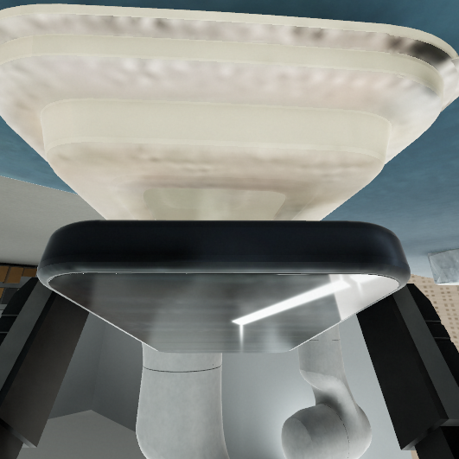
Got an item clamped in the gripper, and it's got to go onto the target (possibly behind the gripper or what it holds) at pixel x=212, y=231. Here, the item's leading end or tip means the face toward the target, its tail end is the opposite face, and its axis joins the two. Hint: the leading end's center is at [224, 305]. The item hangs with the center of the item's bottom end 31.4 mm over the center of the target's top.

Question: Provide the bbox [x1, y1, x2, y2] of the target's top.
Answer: [28, 154, 390, 256]
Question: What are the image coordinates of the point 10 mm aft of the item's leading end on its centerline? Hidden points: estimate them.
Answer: [223, 331]
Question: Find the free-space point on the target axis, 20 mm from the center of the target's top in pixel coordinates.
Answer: [210, 276]
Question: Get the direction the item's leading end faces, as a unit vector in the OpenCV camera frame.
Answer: [0.00, -0.79, 0.62]
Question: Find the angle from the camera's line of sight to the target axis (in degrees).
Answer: 78°
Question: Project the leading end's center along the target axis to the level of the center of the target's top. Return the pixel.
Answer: [225, 233]
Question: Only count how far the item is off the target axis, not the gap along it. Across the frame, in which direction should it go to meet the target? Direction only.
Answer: left
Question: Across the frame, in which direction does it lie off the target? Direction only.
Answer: right
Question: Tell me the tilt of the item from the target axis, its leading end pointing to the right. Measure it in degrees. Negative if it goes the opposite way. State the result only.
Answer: 0
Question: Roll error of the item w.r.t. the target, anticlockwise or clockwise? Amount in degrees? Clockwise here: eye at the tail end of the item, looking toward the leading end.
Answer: Anticlockwise, 3°
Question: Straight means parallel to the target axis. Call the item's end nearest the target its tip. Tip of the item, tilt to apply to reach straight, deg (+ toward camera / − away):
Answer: 11°
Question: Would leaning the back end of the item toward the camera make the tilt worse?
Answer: Yes
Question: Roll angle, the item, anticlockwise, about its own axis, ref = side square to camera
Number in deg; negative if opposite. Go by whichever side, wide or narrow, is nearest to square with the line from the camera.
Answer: 0
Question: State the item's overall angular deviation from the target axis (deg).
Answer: 11°
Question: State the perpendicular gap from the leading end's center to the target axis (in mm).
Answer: 7.5 mm
